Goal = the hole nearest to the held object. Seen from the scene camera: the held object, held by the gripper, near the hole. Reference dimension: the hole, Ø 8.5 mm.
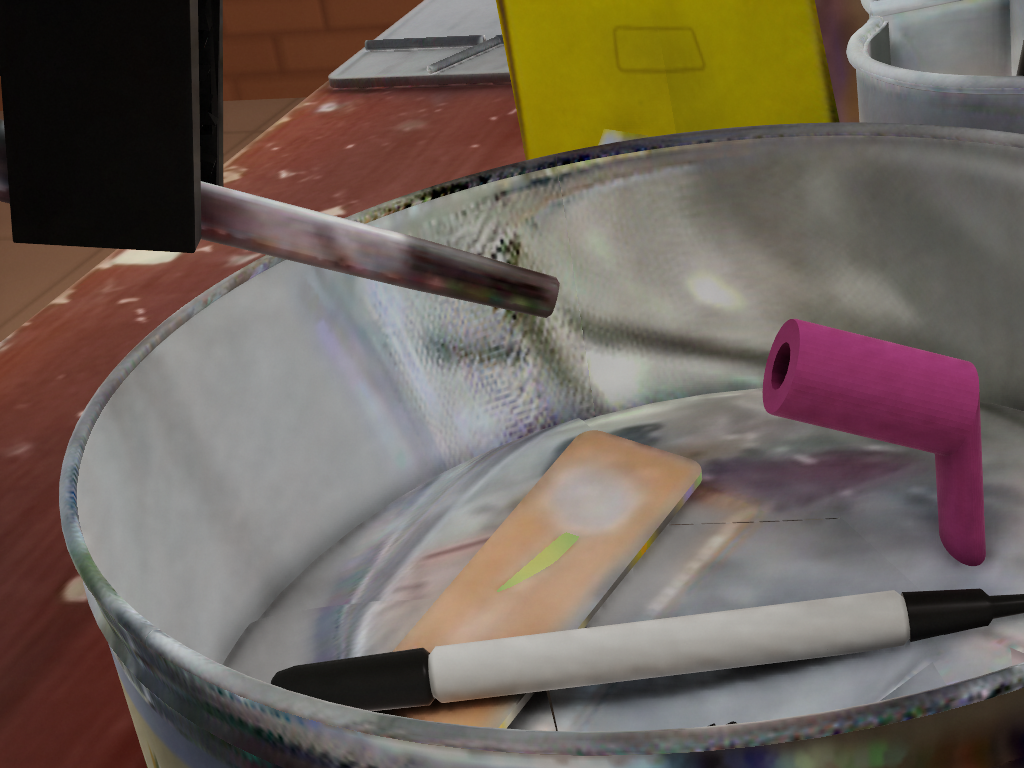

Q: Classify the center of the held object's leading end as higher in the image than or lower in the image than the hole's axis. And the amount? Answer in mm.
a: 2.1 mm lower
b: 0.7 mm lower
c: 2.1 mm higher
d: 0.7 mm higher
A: c
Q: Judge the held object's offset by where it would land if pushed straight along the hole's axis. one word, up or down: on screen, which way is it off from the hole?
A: up
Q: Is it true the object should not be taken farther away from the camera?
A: Yes
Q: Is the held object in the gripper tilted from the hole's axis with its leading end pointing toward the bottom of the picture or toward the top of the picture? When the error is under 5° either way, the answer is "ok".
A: ok
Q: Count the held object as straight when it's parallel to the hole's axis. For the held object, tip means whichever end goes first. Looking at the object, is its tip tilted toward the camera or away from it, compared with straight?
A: toward
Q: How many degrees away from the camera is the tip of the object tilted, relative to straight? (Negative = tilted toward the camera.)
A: -3°
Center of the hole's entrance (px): (780, 366)
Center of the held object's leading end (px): (555, 298)
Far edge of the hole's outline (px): (773, 364)
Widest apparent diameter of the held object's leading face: 42 px
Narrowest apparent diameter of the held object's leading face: 5 px
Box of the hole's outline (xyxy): [771, 342, 790, 389]
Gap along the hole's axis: 40.8 mm
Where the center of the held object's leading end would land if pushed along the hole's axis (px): (780, 353)
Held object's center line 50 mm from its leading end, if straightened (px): (264, 227)
